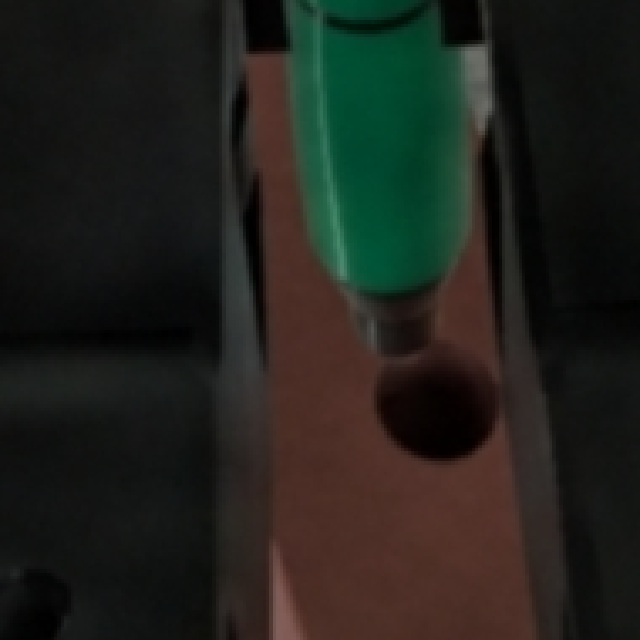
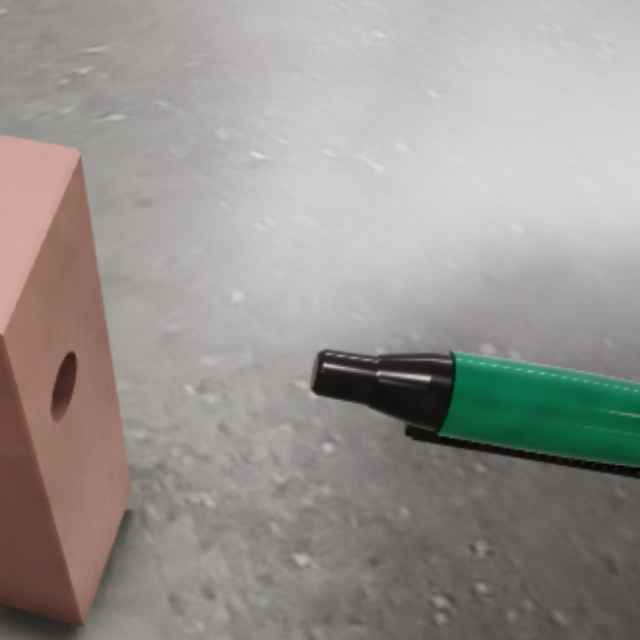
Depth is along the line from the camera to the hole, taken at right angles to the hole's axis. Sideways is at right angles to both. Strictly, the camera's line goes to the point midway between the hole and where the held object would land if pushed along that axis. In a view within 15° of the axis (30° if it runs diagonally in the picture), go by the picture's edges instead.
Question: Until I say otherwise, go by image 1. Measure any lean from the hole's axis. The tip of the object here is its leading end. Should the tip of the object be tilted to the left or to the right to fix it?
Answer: The tip should be tilted to the left.

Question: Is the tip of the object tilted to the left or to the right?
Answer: The tip is tilted to the right.

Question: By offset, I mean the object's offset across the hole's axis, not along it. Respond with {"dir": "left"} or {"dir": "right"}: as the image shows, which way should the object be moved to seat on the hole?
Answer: {"dir": "right"}

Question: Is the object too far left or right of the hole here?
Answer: left

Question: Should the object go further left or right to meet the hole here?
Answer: right

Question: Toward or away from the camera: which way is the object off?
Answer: Toward the camera

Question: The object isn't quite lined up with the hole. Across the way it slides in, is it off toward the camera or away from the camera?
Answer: toward

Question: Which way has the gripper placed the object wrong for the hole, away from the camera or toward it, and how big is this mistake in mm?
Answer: Toward the camera, 8.9 mm.
